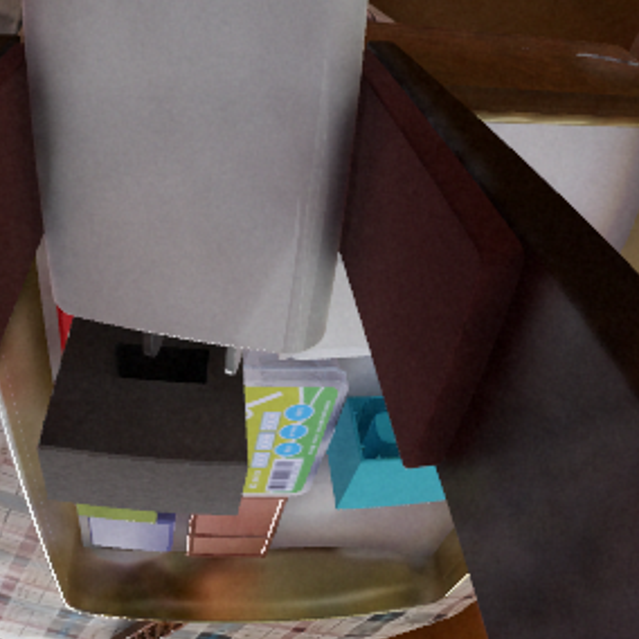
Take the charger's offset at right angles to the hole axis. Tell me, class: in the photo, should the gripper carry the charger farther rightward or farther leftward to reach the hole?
It should carry it farther leftward.
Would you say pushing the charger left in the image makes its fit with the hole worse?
No
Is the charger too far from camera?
No
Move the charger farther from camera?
Yes
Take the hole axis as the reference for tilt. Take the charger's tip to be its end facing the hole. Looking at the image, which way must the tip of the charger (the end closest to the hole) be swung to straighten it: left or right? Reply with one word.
left
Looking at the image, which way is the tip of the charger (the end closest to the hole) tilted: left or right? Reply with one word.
right
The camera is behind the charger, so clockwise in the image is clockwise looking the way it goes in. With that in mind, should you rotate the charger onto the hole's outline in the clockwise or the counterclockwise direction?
Rotate it in the counterclockwise direction.
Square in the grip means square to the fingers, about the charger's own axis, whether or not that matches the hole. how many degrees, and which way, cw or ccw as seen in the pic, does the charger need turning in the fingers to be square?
15° ccw
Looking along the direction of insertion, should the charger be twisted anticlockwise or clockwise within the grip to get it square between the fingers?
anticlockwise
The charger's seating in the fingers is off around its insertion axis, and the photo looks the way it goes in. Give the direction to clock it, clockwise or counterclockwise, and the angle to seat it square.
counterclockwise, 15°
